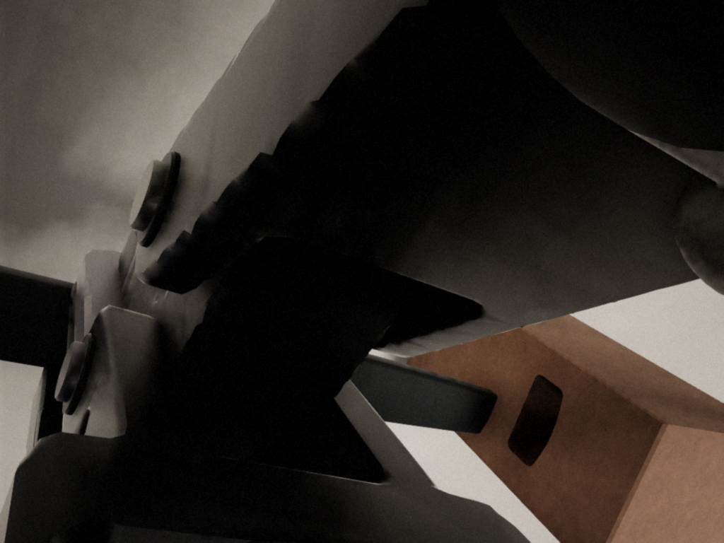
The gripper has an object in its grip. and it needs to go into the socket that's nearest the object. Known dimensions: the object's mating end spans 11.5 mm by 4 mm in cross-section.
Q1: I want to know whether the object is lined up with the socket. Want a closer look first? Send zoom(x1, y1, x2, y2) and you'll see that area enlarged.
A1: zoom(310, 273, 580, 543)
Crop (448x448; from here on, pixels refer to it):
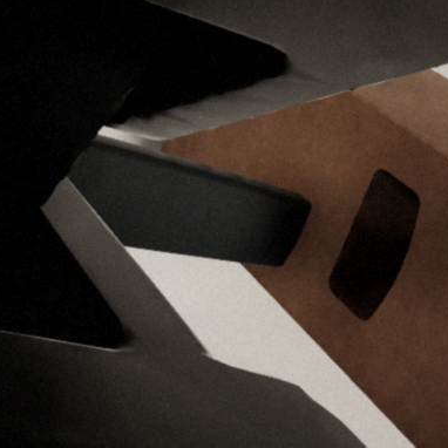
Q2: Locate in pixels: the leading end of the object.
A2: (296, 232)
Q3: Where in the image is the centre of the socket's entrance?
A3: (375, 246)
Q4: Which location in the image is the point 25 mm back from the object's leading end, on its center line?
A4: (139, 199)
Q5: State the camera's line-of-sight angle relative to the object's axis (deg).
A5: 46°
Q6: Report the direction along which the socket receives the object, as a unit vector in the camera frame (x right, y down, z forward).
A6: [0.86, 0.21, 0.46]
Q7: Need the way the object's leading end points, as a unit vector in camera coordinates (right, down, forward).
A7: [0.82, 0.26, 0.52]
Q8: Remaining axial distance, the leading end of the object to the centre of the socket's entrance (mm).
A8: 4.3 mm
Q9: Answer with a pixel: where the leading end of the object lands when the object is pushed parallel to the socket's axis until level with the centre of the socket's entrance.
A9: (322, 236)
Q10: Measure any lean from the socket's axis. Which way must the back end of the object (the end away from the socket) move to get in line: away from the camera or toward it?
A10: Away from the camera
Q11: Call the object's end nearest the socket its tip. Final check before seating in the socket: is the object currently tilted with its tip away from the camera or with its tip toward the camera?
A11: It is tilted with its tip 4° away from the camera.
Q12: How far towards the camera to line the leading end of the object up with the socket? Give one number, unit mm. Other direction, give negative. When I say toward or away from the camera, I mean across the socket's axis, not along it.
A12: +9.6
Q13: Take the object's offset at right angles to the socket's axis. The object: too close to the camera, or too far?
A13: Too far
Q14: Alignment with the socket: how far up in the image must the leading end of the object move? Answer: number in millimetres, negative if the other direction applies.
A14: -0.3
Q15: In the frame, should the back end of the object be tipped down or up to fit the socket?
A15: down
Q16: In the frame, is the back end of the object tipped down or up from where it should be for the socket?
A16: up
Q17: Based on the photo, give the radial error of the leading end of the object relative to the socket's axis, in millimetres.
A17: 9.6 mm
